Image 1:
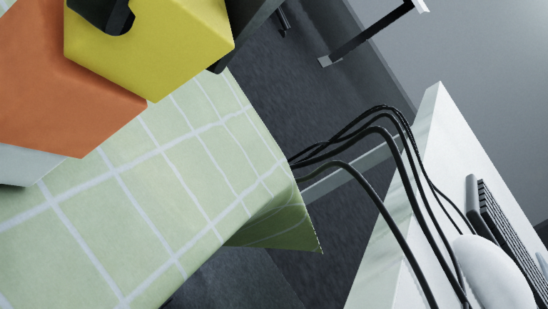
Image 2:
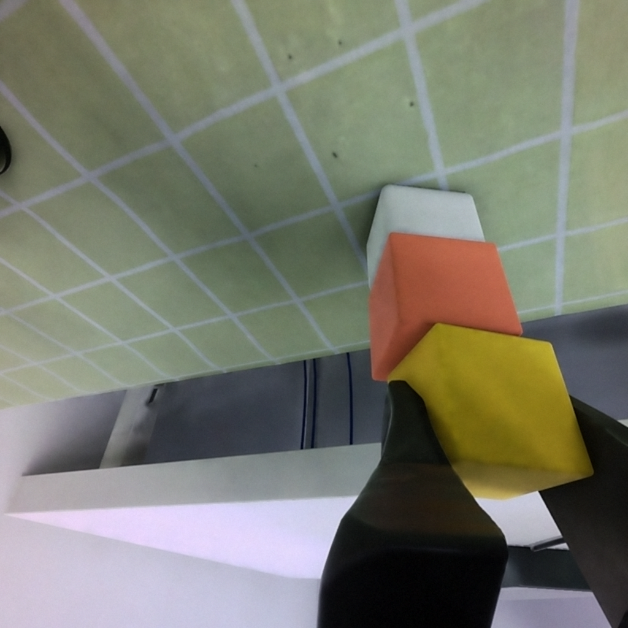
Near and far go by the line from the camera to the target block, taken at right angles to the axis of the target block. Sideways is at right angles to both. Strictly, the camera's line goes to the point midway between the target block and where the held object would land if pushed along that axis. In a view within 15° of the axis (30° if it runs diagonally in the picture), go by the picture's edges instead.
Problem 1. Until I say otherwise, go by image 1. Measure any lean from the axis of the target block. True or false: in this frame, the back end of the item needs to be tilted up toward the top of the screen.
True
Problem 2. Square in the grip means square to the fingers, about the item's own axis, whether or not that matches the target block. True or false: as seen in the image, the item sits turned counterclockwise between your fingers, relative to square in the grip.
False
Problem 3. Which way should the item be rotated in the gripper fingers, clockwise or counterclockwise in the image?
Counterclockwise
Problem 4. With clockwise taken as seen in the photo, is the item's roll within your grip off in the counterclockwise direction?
No
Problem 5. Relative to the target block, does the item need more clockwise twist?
No.
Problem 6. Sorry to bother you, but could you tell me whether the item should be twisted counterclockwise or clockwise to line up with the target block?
Counterclockwise
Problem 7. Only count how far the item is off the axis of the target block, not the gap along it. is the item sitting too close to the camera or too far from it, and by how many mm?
too far from the camera, 5.7 mm
